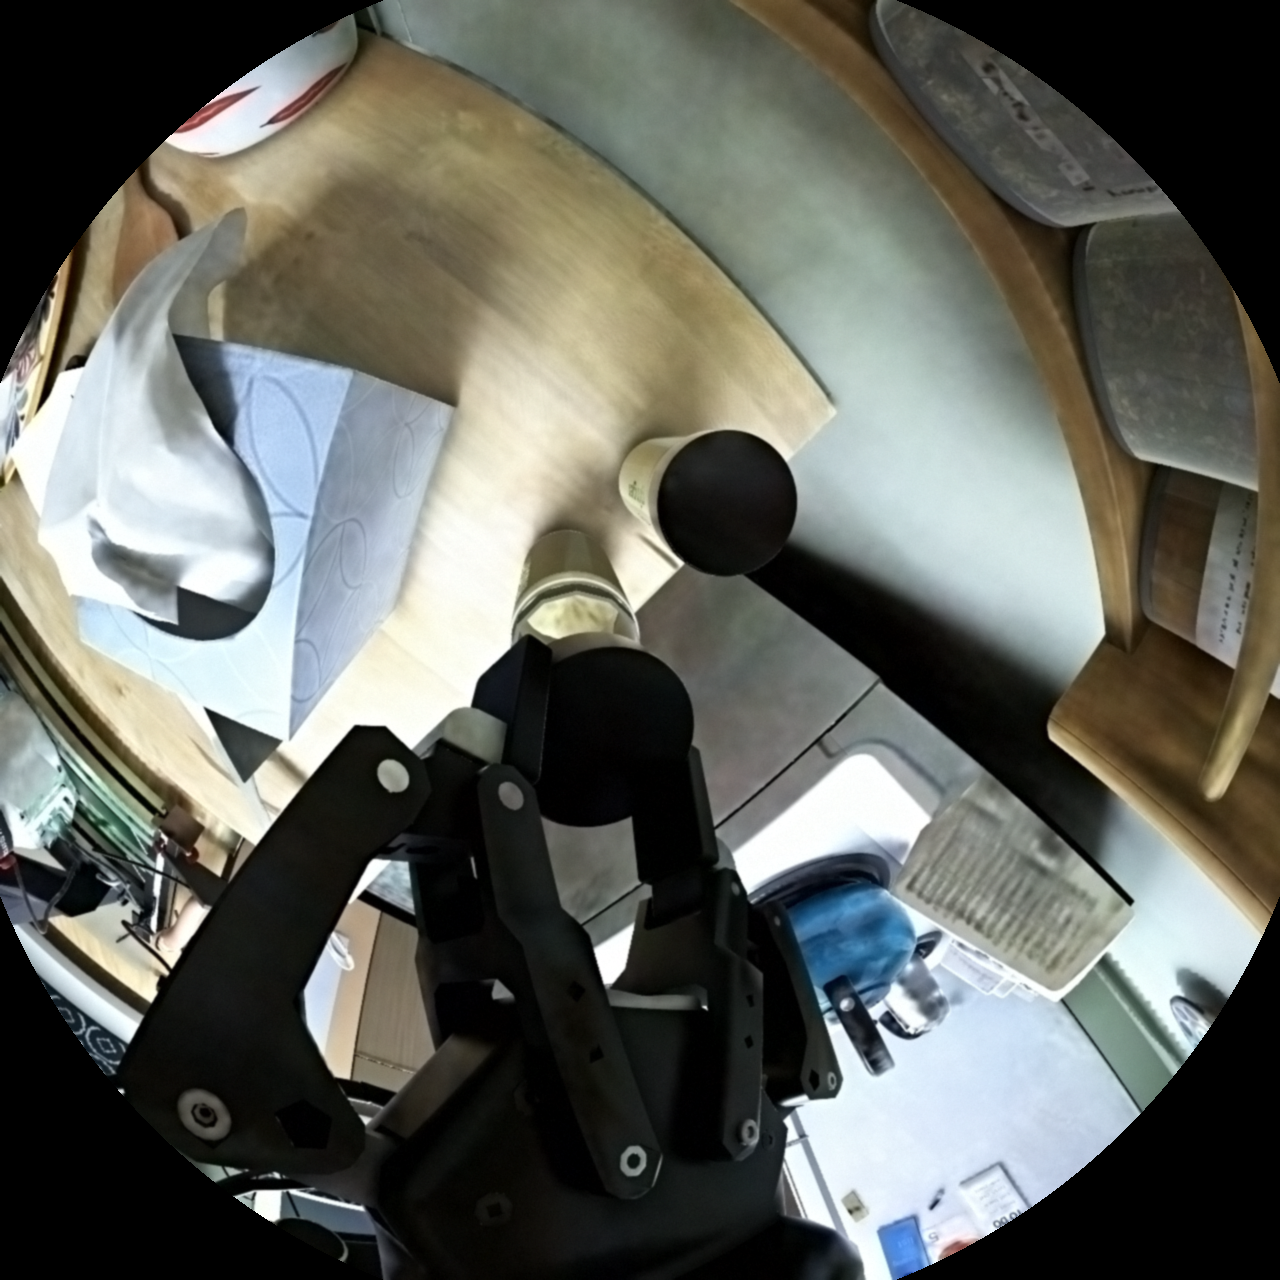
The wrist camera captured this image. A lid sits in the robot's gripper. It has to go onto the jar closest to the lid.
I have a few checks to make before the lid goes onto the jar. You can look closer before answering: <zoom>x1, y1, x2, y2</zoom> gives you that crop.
<zoom>420, 470, 800, 850</zoom>
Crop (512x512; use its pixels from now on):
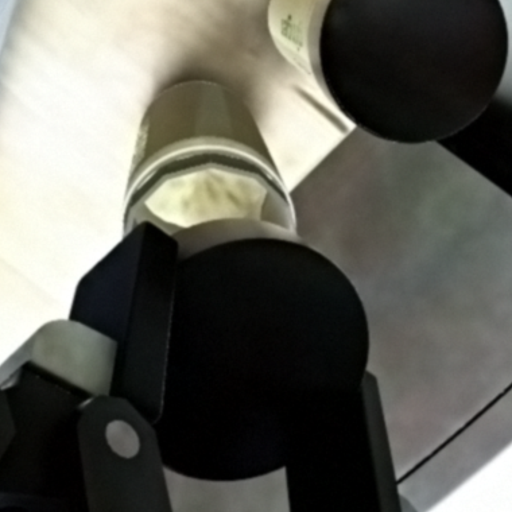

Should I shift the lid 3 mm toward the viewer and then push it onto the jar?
Not yet. Tilt the lid's rear end 14 deg to the left and 5 deg away from the viewer, pivoting on its leading end. Then make that move, and slide it straight on.

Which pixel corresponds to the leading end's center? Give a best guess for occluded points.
x=227, y=341

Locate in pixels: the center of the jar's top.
x=211, y=249

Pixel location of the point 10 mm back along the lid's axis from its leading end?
x=244, y=363

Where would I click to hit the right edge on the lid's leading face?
x=341, y=309

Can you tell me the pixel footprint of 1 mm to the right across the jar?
4.0

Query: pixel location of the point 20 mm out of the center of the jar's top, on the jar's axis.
x=216, y=286

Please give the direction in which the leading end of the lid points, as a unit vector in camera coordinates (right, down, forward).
[-0.41, -0.26, 0.88]

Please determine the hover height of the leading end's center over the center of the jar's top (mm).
38 mm

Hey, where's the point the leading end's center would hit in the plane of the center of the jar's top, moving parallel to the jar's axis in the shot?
x=214, y=259
